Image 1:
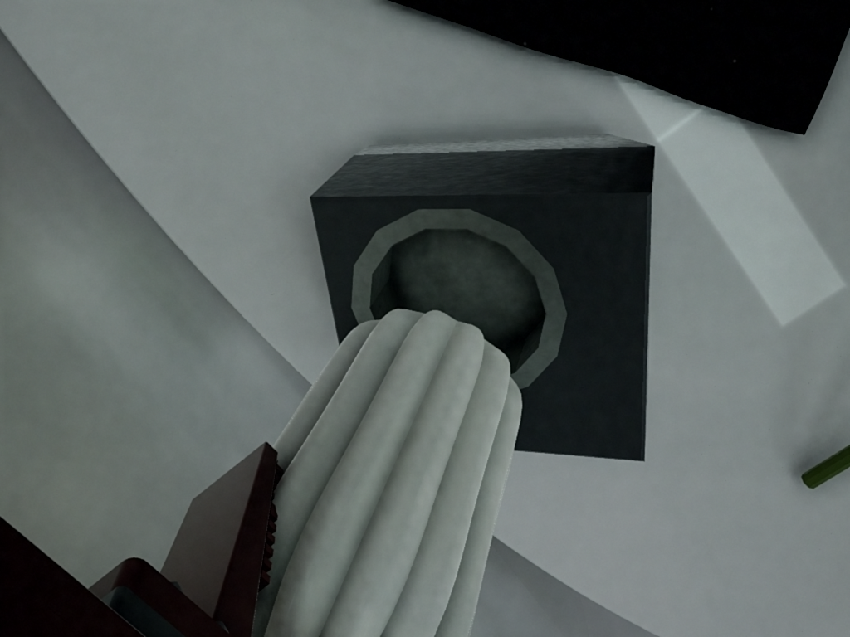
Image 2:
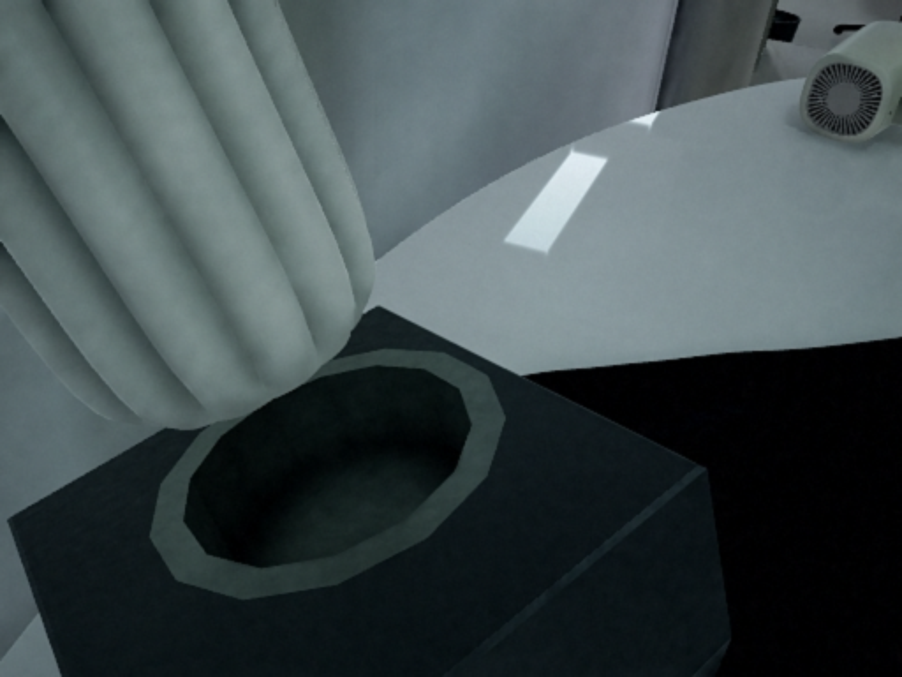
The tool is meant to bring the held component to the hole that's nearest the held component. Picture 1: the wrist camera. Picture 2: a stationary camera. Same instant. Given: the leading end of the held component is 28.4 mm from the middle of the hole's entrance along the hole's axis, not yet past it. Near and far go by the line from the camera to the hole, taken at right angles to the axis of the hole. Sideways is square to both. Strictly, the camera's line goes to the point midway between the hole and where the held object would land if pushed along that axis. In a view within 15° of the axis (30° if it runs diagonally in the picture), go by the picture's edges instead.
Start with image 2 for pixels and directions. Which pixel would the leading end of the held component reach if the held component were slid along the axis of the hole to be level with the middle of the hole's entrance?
(304, 466)
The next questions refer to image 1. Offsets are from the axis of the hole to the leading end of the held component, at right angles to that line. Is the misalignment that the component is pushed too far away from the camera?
Yes
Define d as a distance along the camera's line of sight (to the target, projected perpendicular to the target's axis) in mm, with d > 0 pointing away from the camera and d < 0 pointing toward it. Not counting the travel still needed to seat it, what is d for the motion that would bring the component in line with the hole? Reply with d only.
-5
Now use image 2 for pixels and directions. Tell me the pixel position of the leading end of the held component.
(249, 347)
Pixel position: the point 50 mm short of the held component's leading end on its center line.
(97, 81)
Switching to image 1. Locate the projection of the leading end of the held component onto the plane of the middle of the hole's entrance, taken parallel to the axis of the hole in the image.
(456, 324)
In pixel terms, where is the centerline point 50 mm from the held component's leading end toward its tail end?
(381, 493)
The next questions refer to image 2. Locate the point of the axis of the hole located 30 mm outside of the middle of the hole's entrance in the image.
(270, 326)
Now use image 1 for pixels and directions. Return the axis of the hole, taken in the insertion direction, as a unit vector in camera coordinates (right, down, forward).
[0.27, -0.50, 0.83]
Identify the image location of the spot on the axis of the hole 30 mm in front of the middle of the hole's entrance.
(431, 359)
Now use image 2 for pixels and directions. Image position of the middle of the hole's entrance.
(326, 452)
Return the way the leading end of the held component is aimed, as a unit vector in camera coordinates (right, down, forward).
[0.33, 0.80, 0.51]
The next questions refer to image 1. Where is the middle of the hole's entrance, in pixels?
(454, 310)
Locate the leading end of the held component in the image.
(434, 371)
